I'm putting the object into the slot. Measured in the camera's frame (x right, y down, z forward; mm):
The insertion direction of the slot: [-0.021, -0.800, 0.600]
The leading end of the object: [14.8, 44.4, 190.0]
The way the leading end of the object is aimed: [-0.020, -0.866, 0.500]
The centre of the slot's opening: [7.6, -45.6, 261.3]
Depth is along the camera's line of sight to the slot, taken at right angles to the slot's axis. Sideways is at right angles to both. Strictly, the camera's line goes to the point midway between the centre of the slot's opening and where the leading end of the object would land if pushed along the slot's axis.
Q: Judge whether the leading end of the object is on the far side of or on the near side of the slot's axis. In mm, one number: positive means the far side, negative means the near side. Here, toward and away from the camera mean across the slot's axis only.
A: -2.6
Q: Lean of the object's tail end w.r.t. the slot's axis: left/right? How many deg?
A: 1° left
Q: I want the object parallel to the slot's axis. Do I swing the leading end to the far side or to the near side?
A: Far side
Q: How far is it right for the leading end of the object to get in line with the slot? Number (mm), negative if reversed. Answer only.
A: -5.0
